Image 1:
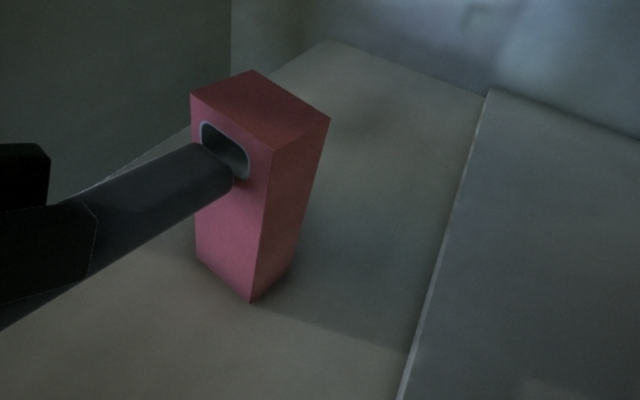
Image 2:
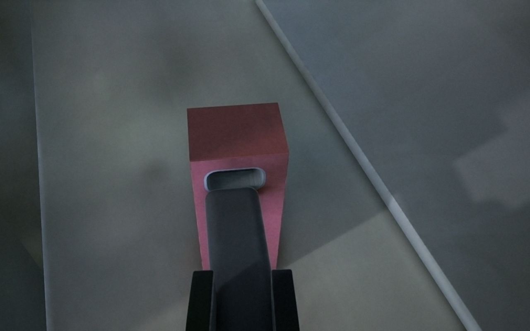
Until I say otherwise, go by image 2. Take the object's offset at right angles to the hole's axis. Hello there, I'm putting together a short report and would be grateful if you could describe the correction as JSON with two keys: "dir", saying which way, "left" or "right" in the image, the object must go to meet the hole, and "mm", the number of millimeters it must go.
{"dir": "right", "mm": 2.4}
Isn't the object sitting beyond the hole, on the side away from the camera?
Yes
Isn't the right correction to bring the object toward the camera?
Yes
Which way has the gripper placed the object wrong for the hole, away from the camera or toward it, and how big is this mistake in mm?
Away from the camera, 7.0 mm.
